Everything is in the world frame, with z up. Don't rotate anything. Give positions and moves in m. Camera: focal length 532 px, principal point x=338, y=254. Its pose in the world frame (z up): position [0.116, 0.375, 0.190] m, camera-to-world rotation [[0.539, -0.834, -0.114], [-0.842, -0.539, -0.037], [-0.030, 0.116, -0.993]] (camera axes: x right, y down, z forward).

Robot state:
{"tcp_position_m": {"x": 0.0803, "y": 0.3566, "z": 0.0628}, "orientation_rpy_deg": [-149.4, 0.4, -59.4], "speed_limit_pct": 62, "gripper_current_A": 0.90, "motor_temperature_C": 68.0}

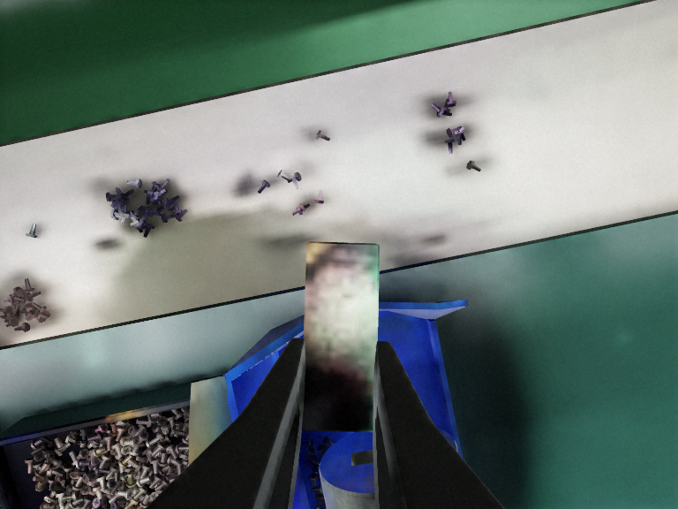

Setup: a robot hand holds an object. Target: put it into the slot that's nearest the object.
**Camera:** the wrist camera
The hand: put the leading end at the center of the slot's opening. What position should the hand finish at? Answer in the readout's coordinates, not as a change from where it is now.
{"x": 0.0782, "y": 0.3397, "z": 0.0538}
